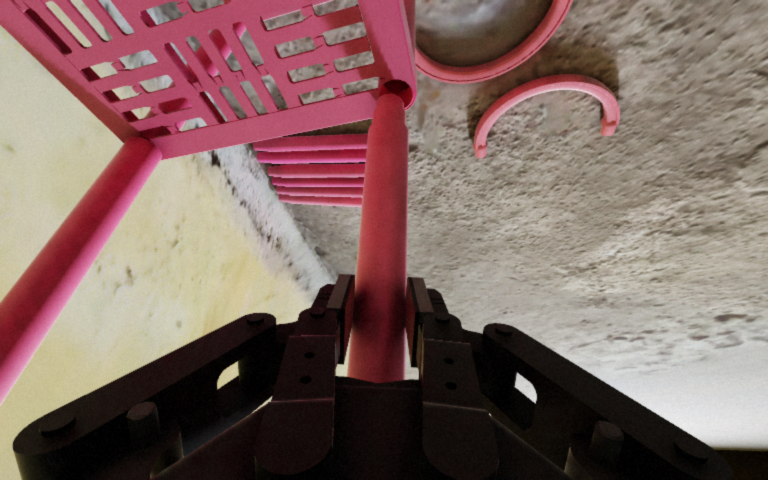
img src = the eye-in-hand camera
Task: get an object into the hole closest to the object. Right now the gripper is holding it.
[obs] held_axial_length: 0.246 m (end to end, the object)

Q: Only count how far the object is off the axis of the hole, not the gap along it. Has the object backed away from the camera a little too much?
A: Yes
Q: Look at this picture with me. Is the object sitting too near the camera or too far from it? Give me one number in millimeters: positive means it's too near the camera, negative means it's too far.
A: -4.9 mm
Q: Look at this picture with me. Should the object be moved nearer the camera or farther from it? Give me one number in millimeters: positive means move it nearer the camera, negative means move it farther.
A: +4.9 mm
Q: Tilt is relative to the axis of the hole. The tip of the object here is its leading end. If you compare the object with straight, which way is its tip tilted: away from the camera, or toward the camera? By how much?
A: Toward the camera, 9 degrees
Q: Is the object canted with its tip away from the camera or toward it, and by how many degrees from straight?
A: Tip toward the camera, 9°
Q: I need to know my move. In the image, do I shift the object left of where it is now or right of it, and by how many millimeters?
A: Right of it, 3.5 mm
